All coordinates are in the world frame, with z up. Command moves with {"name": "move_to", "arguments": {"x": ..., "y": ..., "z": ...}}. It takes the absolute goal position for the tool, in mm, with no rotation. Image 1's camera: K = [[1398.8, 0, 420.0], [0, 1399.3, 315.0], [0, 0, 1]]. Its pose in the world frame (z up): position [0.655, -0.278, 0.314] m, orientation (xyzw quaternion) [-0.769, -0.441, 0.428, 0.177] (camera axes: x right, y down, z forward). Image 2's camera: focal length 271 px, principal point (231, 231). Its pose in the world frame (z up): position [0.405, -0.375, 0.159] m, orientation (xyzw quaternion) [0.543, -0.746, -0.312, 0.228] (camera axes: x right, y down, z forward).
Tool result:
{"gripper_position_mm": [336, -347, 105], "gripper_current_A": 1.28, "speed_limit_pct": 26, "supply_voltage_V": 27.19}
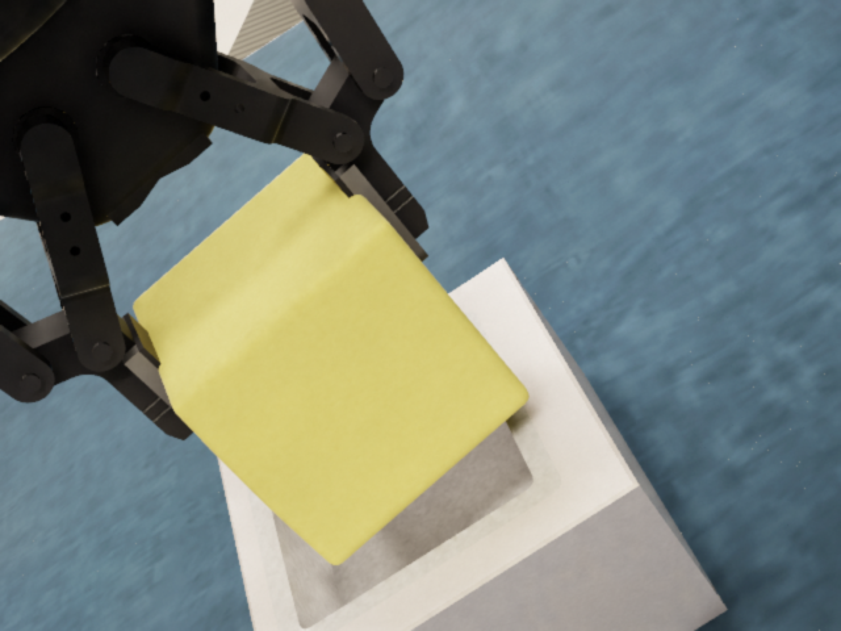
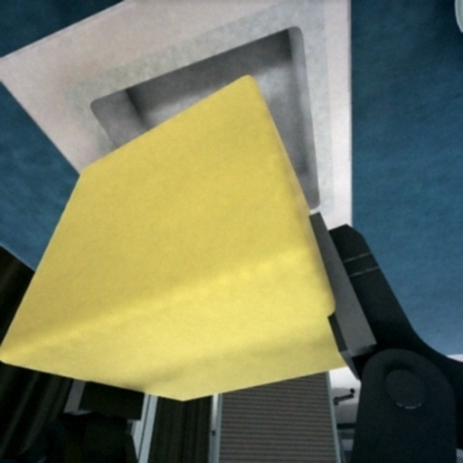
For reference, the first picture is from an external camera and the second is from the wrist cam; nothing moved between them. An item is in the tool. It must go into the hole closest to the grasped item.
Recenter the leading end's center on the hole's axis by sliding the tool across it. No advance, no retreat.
{"name": "move_to", "arguments": {"x": 344, "y": -355, "z": 105}}
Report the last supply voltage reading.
27.19 V
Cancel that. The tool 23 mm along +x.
{"name": "move_to", "arguments": {"x": 359, "y": -347, "z": 105}}
